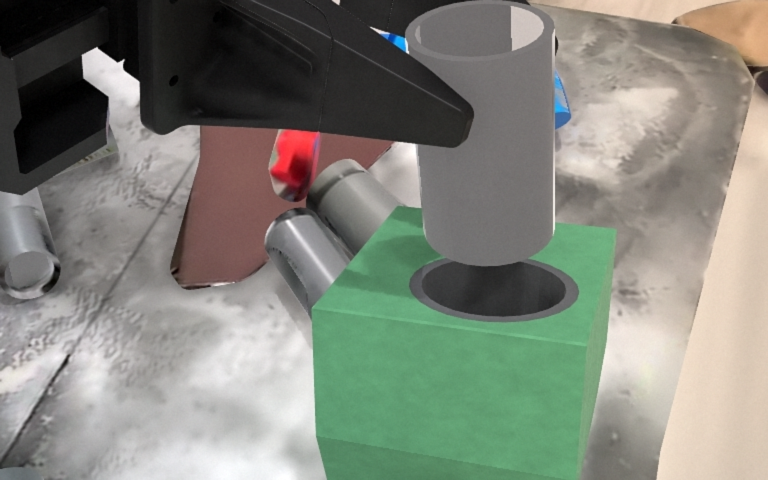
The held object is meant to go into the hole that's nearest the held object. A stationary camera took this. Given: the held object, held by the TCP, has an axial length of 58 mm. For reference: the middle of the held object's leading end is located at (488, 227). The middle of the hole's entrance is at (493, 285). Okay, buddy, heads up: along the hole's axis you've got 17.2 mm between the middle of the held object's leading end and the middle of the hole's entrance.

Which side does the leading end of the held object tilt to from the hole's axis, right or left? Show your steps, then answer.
Leading end at (488, 227)
50 mm back along its center line: (480, 59)
If it were straight, that would be at (496, 40)
The difference has a component of 14.2 px left
At about 4.14 px/mm, that's 14.2 / 4.14 = 3.4 mm
Its back end leans asin(3.4 / 50) = 4° that way, so its leading end points right
Final answer: right
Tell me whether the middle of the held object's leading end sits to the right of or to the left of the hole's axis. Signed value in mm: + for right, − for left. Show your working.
Leading end at (488, 227), hole at (493, 285)
Gap along the axis ≈ 17.2 mm
Pushed straight in, it lands at (486, 286)
Its miss has a component of 6.9 px left
Scale that way ≈ 3.68 px/mm
Offset = 6.9 / 3.68 = 1.9 mm
Final answer: -1.9
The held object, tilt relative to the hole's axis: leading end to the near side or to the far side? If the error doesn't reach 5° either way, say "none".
far side
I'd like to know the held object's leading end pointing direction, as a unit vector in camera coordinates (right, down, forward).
[0.10, 0.79, 0.60]
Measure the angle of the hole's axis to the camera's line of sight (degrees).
65
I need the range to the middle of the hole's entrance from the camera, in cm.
28.0 cm
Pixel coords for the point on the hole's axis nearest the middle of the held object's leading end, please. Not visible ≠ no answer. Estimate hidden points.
(495, 227)
